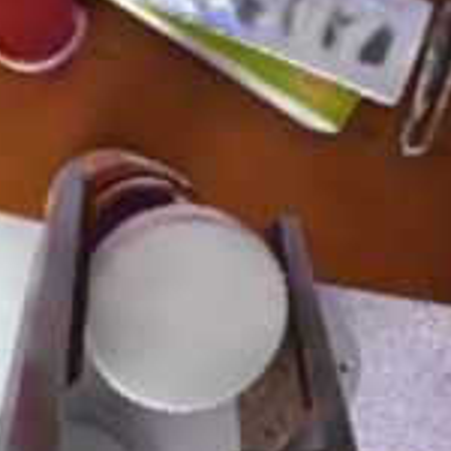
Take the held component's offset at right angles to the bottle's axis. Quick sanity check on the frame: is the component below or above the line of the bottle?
Below
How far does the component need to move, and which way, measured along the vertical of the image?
4 mm toward the top
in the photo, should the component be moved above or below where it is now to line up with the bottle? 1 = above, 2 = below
1
